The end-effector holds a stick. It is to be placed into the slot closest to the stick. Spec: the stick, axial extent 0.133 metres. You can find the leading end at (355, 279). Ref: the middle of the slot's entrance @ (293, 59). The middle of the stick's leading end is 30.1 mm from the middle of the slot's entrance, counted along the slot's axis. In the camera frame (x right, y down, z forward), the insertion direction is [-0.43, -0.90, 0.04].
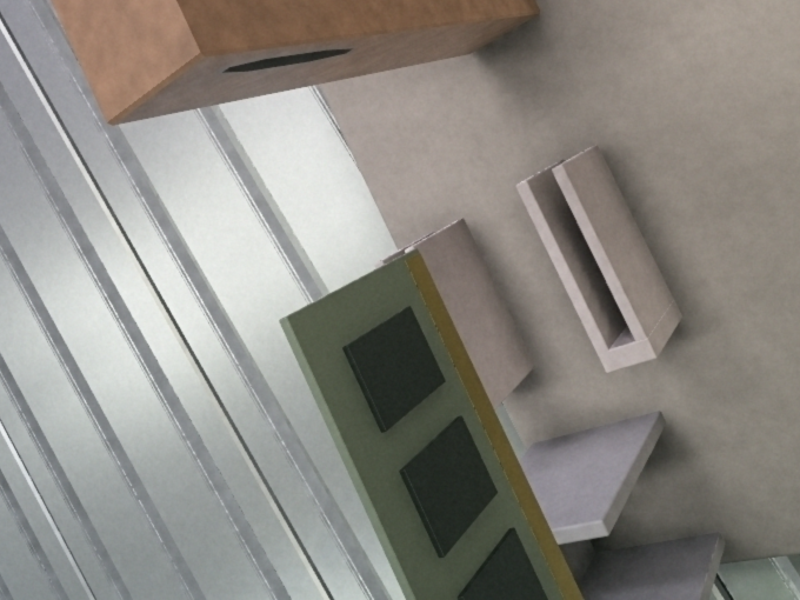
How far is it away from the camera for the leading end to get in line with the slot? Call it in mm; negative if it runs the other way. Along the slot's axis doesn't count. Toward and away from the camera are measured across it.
16

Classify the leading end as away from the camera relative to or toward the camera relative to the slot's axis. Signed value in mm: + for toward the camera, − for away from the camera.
16

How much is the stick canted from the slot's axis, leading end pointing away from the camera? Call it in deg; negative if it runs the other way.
1

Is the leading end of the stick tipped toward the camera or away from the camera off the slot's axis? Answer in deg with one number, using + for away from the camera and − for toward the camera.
1

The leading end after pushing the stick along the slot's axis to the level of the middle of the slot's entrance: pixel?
(247, 47)

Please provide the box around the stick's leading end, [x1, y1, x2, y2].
[278, 247, 417, 319]

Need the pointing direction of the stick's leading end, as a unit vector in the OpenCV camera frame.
[-0.43, -0.90, 0.07]

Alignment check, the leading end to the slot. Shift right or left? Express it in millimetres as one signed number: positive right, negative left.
5

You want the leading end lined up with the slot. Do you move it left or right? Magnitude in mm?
right, 5 mm

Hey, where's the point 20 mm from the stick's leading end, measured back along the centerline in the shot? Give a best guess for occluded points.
(429, 438)

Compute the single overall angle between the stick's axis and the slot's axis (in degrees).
1°
